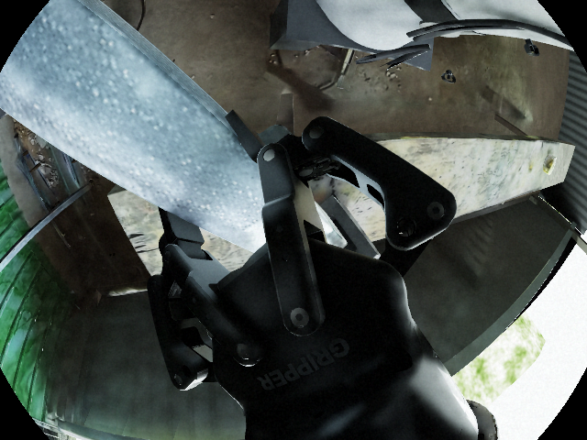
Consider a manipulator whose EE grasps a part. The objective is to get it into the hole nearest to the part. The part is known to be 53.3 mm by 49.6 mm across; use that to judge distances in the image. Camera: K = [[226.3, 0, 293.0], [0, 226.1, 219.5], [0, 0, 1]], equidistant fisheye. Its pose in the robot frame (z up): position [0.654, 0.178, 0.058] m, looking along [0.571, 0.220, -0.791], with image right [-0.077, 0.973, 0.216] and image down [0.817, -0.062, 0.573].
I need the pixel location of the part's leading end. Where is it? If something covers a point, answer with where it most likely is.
(315, 241)

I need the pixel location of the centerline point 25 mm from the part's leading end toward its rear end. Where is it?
(304, 233)

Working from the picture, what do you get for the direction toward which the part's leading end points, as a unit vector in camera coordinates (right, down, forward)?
[0.50, 0.39, 0.77]

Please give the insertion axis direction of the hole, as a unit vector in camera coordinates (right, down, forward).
[0.51, 0.25, 0.83]

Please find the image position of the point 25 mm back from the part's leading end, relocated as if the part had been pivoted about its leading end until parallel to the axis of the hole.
(304, 237)

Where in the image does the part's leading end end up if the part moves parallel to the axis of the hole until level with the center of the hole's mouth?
(325, 245)

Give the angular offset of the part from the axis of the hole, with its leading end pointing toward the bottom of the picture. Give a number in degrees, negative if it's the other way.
8

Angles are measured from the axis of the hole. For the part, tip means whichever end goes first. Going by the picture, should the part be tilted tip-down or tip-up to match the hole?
tip-up

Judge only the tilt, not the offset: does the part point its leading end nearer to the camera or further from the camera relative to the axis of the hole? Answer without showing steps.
Nearer

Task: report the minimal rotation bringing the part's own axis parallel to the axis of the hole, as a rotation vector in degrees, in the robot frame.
[-4, 6, 4]

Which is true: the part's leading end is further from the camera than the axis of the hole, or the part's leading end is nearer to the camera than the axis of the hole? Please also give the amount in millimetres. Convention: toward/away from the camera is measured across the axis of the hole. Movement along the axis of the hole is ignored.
0.9 mm further

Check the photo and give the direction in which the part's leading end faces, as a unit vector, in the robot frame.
[0.72, 0.63, -0.28]

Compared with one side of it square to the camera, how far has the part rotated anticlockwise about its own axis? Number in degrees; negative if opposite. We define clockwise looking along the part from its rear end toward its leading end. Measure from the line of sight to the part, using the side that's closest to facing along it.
-19

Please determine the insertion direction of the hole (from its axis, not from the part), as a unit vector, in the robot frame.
[0.63, 0.66, -0.40]
